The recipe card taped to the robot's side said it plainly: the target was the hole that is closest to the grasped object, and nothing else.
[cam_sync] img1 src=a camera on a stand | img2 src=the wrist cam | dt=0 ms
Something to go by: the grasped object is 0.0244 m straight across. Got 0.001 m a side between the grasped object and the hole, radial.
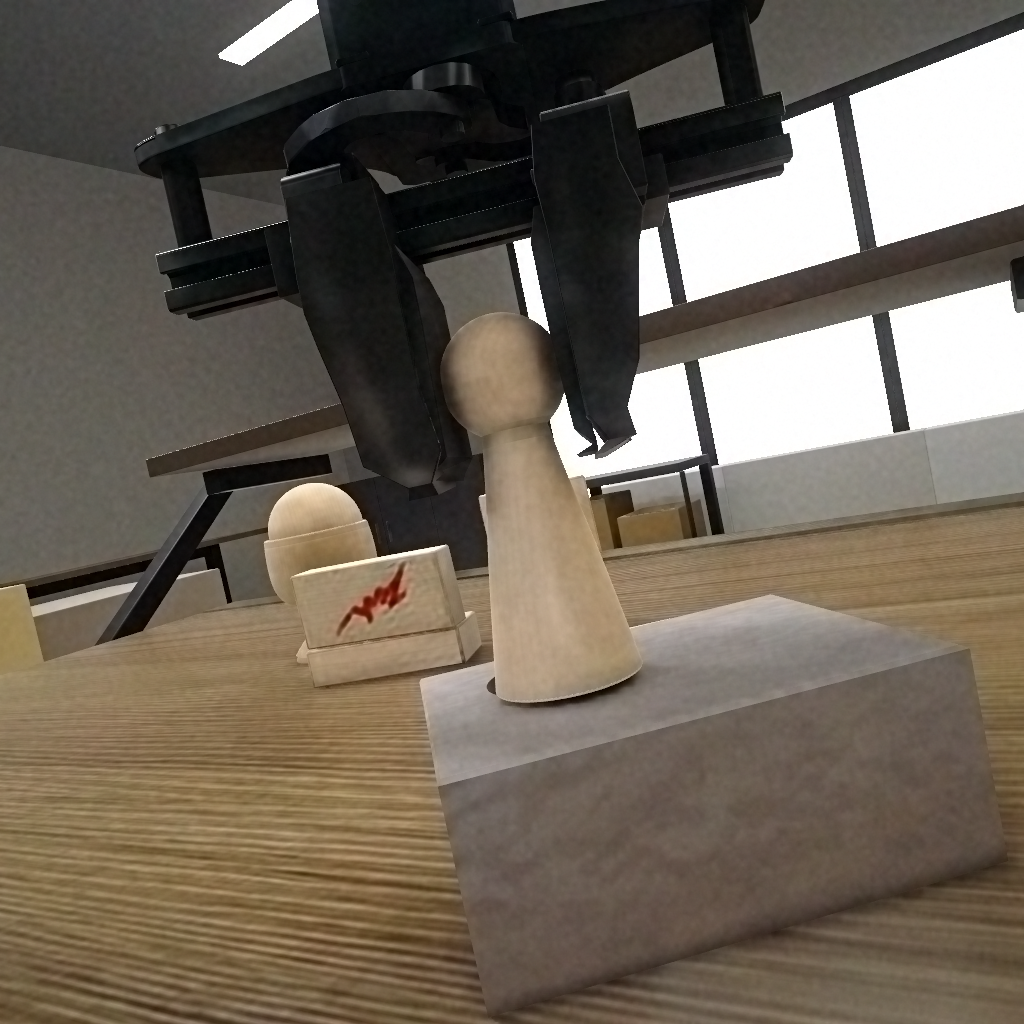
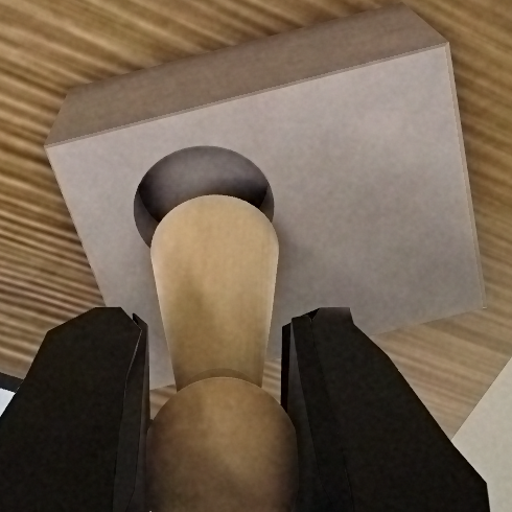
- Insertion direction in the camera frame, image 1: [0.20, 0.98, 0.05]
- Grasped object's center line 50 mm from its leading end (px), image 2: (221, 462)
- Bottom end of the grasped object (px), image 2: (214, 251)
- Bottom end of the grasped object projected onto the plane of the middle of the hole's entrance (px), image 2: (214, 248)
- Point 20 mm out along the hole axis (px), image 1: (537, 559)
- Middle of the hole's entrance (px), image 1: (560, 671)
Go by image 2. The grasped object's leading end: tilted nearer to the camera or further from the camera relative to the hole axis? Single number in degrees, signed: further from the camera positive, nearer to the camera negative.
+1
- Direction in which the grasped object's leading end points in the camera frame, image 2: [-0.05, -0.36, 0.93]
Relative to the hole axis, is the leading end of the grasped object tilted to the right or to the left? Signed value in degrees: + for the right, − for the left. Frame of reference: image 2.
+1
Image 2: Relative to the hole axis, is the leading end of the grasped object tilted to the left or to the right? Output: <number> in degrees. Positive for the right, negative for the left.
+1
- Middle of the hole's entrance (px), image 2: (204, 209)
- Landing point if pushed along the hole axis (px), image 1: (570, 682)
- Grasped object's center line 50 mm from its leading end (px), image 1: (503, 377)
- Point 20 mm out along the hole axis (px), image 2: (206, 270)
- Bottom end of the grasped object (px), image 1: (569, 678)
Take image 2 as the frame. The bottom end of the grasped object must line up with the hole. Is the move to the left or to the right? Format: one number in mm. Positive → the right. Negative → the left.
-2
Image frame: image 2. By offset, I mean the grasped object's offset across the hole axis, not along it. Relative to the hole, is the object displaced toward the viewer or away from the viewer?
Away from the viewer
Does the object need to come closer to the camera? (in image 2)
Yes.
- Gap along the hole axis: 1 mm
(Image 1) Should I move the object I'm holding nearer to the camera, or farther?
I should move it farther.
